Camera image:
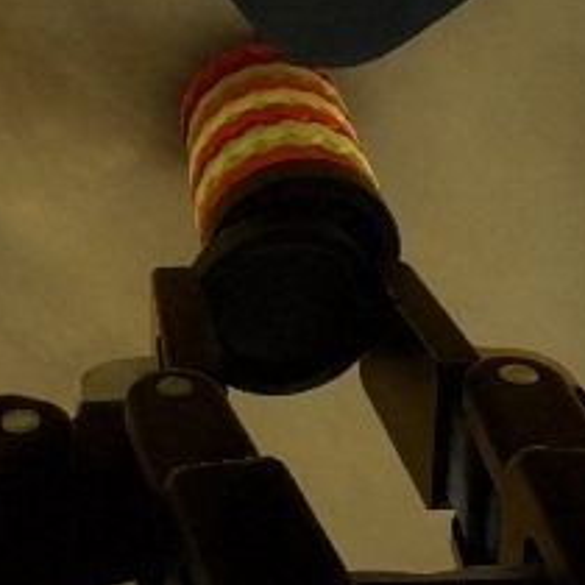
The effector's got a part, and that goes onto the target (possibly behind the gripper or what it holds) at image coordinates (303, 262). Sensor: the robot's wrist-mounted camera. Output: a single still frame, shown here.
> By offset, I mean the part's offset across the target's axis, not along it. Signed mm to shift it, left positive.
-5.6 mm
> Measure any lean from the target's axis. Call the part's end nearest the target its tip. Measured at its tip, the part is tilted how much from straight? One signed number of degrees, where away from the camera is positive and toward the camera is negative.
+3.4°
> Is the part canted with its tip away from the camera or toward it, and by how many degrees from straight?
Tip away from the camera, 3.4°
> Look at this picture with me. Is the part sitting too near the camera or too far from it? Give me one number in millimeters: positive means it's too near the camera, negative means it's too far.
-3.3 mm
